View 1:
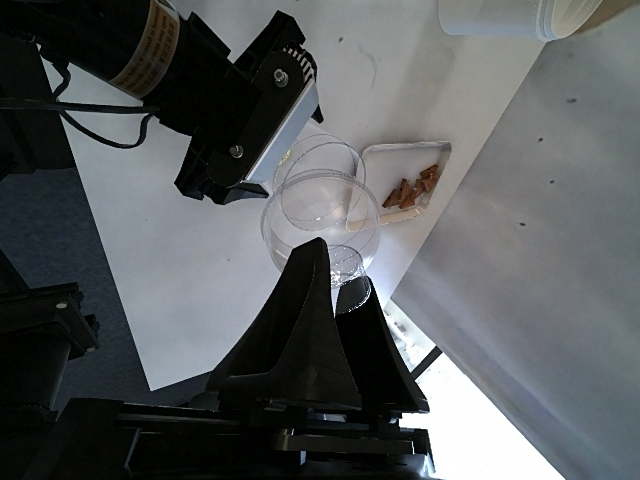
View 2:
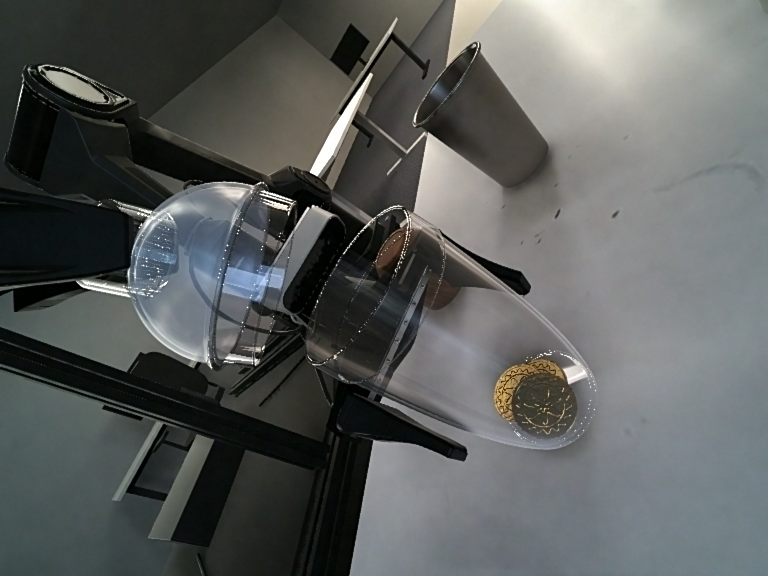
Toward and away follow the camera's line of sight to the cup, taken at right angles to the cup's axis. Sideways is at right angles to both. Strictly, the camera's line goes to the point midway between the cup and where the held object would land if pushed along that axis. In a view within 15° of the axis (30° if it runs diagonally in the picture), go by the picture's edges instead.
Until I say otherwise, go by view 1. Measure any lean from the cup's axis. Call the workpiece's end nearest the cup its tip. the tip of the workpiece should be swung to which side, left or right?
left
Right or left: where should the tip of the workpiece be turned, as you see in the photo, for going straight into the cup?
left
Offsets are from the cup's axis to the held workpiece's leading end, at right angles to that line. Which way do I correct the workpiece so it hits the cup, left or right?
right
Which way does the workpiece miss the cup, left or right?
left
